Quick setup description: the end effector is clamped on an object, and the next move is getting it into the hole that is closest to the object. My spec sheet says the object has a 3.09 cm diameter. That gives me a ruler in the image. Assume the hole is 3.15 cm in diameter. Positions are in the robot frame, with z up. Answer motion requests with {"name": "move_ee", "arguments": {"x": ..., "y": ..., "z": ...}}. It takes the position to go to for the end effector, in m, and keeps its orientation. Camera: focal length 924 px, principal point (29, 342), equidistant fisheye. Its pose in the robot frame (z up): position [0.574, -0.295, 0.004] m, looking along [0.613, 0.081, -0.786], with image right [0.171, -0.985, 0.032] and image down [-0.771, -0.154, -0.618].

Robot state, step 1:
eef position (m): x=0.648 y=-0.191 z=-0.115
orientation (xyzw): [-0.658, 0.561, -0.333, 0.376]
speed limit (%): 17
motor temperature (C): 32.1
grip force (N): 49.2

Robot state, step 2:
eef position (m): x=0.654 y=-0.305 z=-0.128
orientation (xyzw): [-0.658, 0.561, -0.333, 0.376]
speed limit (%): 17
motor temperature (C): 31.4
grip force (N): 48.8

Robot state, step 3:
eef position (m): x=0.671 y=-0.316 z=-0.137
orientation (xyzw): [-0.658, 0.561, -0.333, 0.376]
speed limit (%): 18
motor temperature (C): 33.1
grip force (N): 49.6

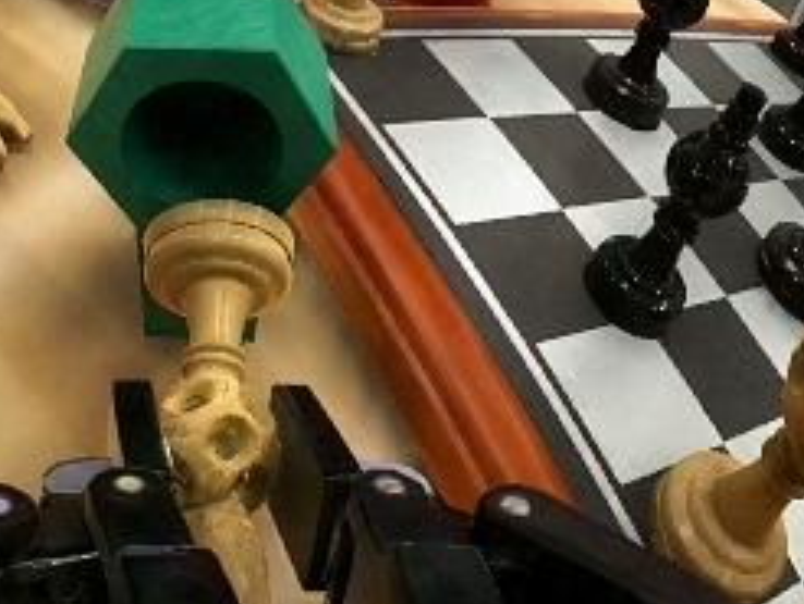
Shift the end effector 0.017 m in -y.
{"name": "move_ee", "arguments": {"x": 0.671, "y": -0.333, "z": -0.137}}

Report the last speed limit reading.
18%

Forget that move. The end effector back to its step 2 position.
{"name": "move_ee", "arguments": {"x": 0.654, "y": -0.305, "z": -0.128}}
